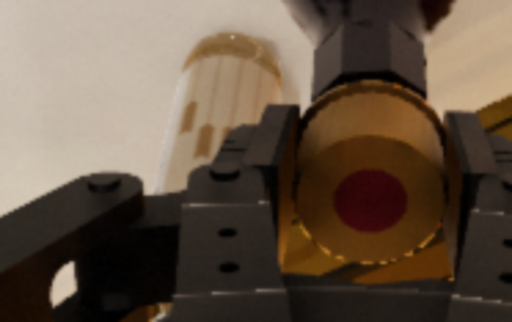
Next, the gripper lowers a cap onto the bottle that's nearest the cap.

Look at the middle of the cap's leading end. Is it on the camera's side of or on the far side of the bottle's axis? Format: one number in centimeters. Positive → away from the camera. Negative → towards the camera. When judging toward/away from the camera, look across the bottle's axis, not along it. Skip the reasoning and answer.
0.39

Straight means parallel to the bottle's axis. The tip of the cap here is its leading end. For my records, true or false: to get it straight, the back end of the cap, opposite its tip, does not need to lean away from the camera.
False

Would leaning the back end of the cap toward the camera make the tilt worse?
Yes

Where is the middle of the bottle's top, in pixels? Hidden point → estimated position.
[370, 114]

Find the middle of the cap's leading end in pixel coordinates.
[370, 153]

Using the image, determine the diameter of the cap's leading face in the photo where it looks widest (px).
156 px

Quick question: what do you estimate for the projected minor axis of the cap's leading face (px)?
139 px

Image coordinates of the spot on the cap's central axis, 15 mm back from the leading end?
[370, 188]

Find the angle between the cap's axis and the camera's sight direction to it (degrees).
27.3°

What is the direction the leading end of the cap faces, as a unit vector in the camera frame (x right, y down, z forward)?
[0.00, -0.45, 0.89]

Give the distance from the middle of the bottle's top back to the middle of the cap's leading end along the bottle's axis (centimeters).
0.76 cm

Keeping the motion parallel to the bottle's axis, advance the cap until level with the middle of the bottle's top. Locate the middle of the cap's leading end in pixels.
[370, 127]

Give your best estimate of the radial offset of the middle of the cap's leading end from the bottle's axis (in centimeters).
0.39 cm
